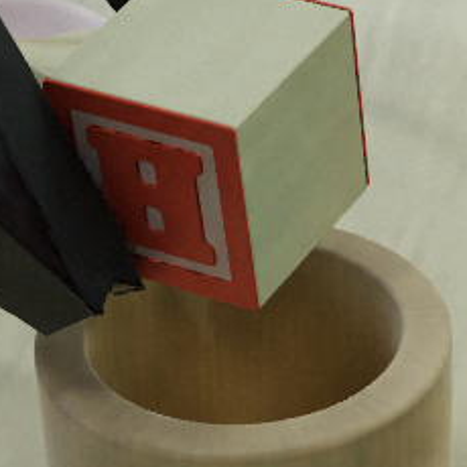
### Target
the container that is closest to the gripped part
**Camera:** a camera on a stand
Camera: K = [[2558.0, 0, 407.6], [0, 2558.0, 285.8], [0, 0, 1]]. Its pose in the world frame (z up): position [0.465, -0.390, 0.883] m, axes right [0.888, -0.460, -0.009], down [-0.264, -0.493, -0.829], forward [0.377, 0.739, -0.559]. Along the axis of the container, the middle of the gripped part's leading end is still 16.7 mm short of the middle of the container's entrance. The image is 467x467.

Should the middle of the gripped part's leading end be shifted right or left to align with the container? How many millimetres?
Right, 1.9 mm
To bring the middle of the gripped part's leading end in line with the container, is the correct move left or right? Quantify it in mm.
Right, 1.9 mm
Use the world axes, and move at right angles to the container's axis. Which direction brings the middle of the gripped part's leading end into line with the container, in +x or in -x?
+x
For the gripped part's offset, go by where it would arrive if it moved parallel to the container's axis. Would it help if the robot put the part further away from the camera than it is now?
No
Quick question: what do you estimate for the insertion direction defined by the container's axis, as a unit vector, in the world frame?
[0.00, 0.00, -1.00]
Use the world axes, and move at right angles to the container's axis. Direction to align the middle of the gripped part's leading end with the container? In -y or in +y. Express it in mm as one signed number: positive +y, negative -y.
-1.8
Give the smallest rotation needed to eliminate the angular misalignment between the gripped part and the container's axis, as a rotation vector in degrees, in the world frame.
[-2, 5, 0]
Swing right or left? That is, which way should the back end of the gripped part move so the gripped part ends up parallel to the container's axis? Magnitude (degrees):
Right, 4 degrees
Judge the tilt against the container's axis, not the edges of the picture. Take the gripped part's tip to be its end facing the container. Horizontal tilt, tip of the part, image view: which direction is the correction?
Left
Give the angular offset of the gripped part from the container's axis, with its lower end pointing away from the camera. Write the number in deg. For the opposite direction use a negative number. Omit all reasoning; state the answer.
4
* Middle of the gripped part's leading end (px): [224, 221]
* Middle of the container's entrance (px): [243, 326]
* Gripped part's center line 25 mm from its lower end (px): [202, 68]
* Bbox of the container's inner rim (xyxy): [84, 240, 402, 422]
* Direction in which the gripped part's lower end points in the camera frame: [0.07, 0.78, 0.62]
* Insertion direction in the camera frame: [0.01, 0.83, 0.56]
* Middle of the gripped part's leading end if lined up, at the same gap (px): [238, 226]
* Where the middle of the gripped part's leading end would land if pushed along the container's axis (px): [230, 322]
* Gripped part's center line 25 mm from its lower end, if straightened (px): [214, 60]
